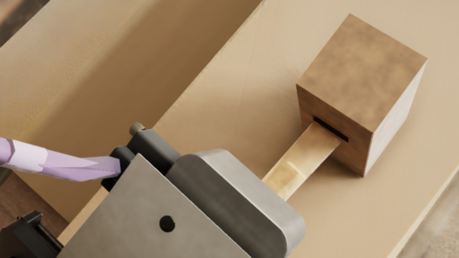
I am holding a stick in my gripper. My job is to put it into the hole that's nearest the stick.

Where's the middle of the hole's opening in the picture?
[330, 128]

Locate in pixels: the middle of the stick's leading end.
[328, 131]

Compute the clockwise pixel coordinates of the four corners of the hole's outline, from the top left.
[312, 114], [348, 137], [348, 143], [312, 119]

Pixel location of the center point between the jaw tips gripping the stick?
[236, 230]

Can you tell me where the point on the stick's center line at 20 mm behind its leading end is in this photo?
[301, 161]

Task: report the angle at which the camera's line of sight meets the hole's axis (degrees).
76

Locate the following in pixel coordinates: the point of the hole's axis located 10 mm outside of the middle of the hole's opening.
[318, 144]

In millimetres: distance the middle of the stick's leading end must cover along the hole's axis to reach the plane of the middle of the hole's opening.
2 mm

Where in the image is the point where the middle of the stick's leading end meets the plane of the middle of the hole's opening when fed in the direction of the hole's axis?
[330, 127]

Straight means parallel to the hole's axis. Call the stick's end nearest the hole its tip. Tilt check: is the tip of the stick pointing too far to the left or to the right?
right

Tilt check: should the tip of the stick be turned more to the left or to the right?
left

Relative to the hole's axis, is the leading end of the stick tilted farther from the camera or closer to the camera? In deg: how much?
1° closer

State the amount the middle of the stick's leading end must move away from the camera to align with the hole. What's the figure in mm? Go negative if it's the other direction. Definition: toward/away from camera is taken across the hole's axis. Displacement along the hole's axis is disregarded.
2
